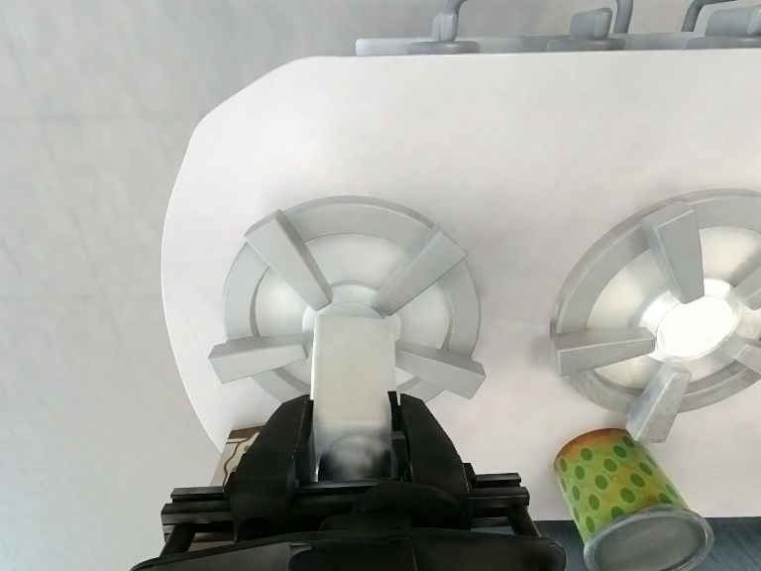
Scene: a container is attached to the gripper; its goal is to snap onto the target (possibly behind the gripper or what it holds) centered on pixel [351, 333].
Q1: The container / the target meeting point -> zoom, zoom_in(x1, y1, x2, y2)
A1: zoom_in(240, 270, 500, 530)
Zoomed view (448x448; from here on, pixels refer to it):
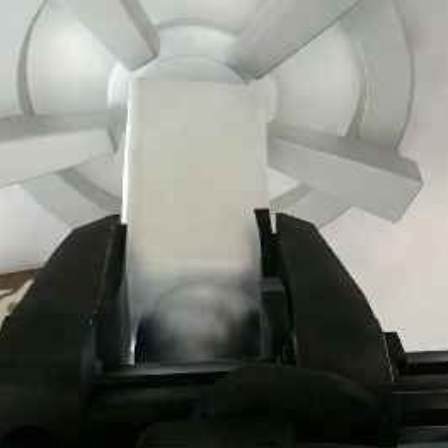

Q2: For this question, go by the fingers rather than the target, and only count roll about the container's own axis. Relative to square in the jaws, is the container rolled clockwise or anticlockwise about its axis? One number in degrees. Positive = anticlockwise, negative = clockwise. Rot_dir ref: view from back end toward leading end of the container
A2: -7

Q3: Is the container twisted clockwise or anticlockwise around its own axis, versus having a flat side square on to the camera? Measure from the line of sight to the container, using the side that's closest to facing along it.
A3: clockwise

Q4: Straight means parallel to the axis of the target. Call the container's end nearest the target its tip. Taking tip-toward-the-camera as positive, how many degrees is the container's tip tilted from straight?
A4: 4 degrees

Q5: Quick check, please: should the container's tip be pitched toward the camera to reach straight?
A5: No

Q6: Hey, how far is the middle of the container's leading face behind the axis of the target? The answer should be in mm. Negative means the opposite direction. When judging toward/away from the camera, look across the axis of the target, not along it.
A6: -3.2

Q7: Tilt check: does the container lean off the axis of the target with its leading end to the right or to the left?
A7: left

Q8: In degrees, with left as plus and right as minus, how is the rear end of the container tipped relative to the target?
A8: -4°
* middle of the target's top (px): (192, 110)
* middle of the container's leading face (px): (191, 131)
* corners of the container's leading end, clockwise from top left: (130, 75), (265, 85), (246, 181), (123, 174)
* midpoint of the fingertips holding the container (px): (193, 261)
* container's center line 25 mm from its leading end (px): (192, 200)
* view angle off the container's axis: 41 degrees
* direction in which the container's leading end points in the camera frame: [-0.06, -0.54, 0.84]
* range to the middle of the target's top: 21.7 cm
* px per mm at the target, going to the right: 3.5
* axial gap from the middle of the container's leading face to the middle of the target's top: 14.6 mm
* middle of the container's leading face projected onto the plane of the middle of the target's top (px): (194, 101)
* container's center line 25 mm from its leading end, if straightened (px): (185, 193)
